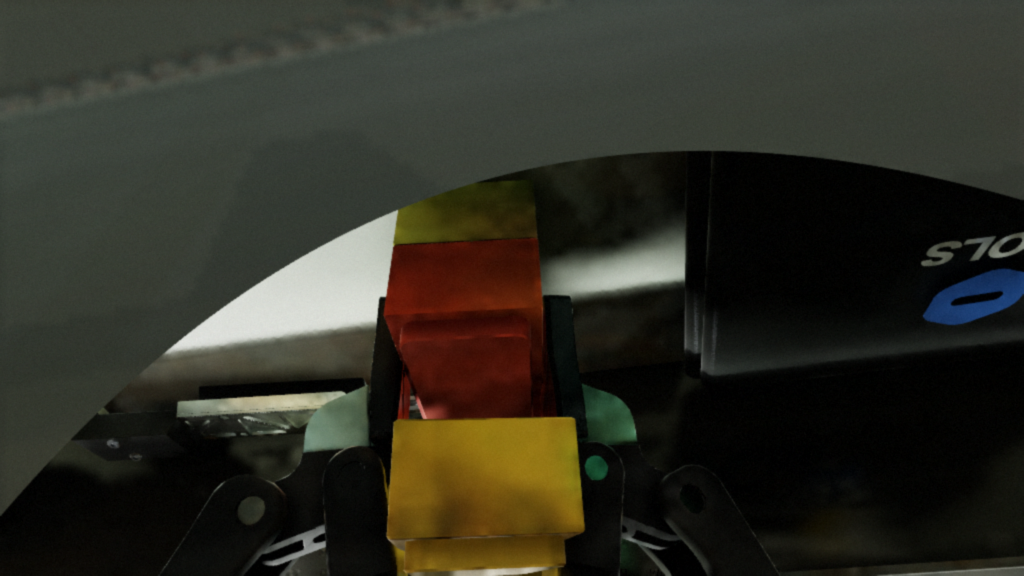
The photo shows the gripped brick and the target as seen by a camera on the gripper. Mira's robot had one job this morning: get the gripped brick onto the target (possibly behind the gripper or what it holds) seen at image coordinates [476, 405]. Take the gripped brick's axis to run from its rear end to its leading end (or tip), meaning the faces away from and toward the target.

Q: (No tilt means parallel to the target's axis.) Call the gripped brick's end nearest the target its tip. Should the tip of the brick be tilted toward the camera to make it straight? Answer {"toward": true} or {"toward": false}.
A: {"toward": false}
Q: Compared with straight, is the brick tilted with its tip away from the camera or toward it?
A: It's tilted with its tip toward the camera.
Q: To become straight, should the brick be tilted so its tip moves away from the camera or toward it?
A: It should be tilted so its tip moves away from the camera.
